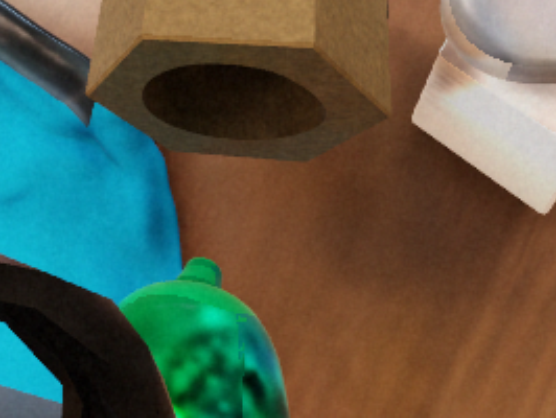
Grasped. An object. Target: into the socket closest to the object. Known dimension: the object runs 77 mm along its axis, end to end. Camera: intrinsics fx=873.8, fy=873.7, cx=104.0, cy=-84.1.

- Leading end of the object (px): (204, 259)
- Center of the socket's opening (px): (232, 106)
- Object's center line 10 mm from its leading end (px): (194, 336)
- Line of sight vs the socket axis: 65°
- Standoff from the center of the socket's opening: 25.6 mm
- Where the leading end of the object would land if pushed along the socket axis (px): (217, 93)
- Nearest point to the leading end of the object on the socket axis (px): (221, 270)
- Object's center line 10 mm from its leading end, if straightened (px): (198, 335)
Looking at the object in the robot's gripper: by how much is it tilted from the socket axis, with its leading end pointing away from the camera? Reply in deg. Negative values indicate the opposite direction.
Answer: -3
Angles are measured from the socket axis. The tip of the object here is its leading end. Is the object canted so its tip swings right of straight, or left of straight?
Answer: Right
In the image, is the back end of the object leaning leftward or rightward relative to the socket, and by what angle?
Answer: Leftward, 3°
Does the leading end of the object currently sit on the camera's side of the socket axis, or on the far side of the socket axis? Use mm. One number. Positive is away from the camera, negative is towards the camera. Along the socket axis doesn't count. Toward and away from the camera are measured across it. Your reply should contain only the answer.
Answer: -4.3
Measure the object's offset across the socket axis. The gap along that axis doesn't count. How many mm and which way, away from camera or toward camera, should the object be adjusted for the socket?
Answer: 4.3 mm away from the camera.
